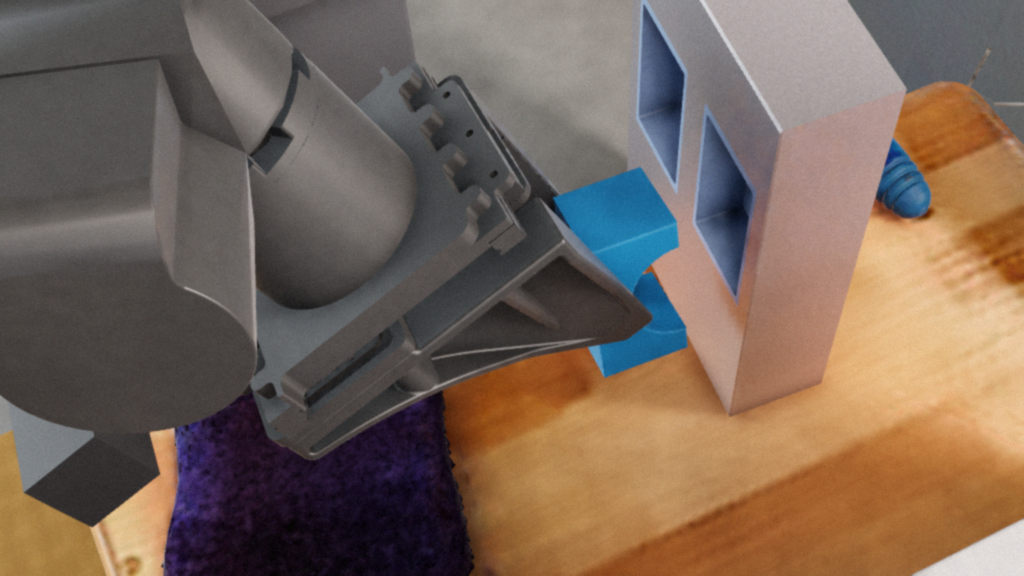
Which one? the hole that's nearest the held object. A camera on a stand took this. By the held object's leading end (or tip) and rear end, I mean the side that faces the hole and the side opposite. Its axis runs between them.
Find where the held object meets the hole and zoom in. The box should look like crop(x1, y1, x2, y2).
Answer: crop(520, 90, 930, 500)
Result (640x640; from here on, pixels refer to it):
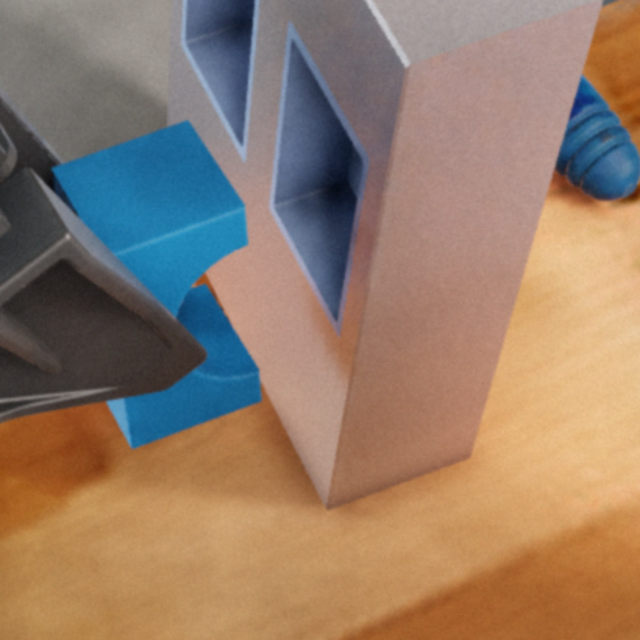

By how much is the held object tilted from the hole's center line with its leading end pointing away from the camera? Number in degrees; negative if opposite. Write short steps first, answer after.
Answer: If it were straight, the held object would be seen about 76° from end-on
It's seen about 76° from end-on
Its rear end leans 76 - 76 = 0°
Answer: 0

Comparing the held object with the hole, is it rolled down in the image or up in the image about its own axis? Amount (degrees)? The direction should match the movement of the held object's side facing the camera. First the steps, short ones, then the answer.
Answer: Across its leading end, its midline runs from [197, 219] to [255, 309]
Matched to the hole, that would run from [197, 208] to [255, 320]
So it's rolled about 14° up in the image
Answer: 14 deg up

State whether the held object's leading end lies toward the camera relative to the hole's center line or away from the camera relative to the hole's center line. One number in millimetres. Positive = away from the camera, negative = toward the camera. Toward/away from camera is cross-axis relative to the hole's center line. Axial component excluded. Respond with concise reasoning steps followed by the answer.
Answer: Leading end at [226, 263], hole at [315, 185]
Gap along the axis ≈ 22.4 mm
Pushed straight in, it lands at [322, 229]
Its miss has a component of 7.4 px away from the camera
Scale that way ≈ 1.4 px/mm
Offset = 7.4 / 1.4 = 5.3 mm
Answer: +5.3

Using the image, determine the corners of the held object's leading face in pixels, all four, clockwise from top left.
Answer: [186, 117], [246, 207], [263, 402], [207, 312]

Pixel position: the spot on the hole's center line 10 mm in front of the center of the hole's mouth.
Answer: [271, 200]

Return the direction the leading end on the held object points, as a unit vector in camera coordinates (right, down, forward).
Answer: [0.93, -0.33, 0.14]
